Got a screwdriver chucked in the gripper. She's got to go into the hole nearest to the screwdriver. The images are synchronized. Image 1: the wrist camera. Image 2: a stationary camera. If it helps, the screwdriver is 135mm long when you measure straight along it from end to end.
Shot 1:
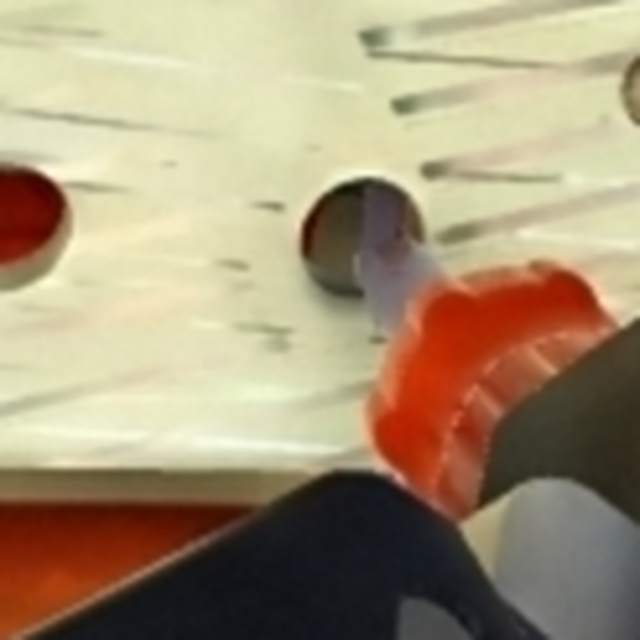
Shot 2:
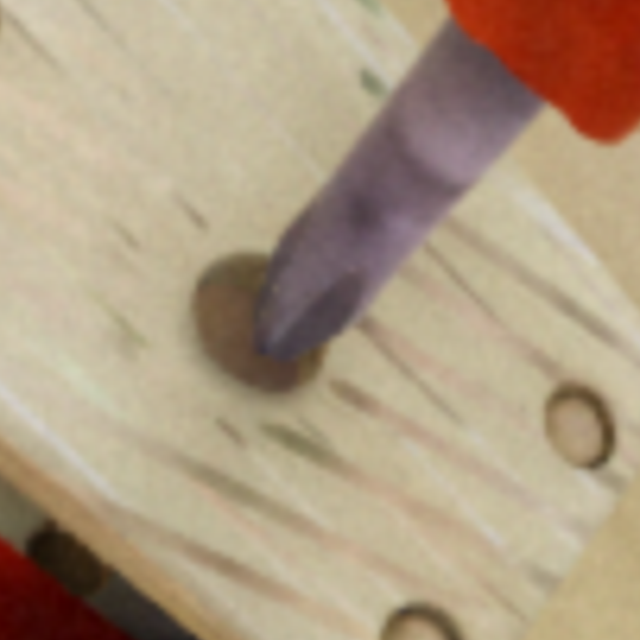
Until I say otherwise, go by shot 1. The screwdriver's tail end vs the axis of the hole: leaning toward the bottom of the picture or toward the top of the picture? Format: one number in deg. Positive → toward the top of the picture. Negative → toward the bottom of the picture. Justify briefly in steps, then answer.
Leading end at (376, 260)
50 mm back along its center line: (486, 375)
If it were straight, that would be at (490, 443)
The difference has a component of 66.1 px toward the top of the picture
At about 9.98 px/mm, that's 66.1 / 9.98 = 6.6 mm
Its tail end leans asin(6.6 / 50) = 8° that way, so its leading end points toward the bottom of the picture
=> 8
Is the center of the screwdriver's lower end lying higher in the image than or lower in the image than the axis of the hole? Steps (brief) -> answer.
Leading end at (376, 260), hole at (362, 238)
Gap along the axis ≈ 1.4 mm
Pushed straight in, it lands at (373, 256)
Its miss has a component of 20.0 px toward the bottom of the picture
Scale that way ≈ 8.05 px/mm
Offset = 20.0 / 8.05 = 2.5 mm
=> Lower
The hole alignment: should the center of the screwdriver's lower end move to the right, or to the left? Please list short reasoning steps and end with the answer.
Leading end at (376, 260), hole at (362, 238)
Gap along the axis ≈ 1.4 mm
Pushed straight in, it lands at (373, 256)
Its miss has a component of 10.9 px to the right
Scale that way ≈ 8.44 px/mm
Offset = 10.9 / 8.44 = 1.3 mm
=> Left
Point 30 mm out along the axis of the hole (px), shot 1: (422, 334)
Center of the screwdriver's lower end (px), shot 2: (268, 342)
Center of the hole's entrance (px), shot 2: (263, 321)
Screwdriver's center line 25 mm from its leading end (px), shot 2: (374, 212)
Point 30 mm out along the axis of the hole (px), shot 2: (377, 191)
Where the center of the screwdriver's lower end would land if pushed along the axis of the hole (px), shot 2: (264, 347)
